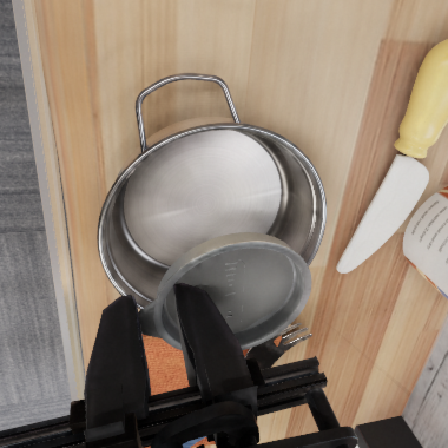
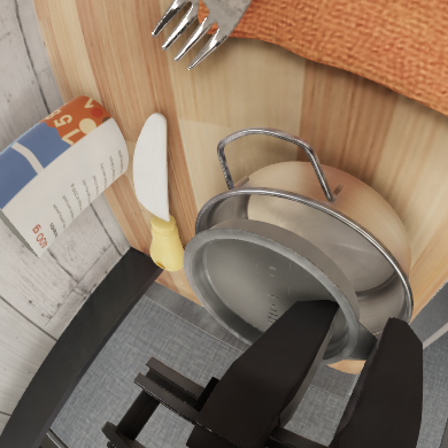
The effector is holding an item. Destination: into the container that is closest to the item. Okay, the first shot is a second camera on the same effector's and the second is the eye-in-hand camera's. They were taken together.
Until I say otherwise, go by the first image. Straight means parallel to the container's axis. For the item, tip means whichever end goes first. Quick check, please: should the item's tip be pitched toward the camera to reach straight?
No
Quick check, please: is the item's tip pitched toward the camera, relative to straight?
Yes
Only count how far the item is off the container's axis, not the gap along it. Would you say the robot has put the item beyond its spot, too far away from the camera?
Yes
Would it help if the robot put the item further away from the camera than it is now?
No
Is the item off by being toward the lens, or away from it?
Away from the lens, 16.1 mm.
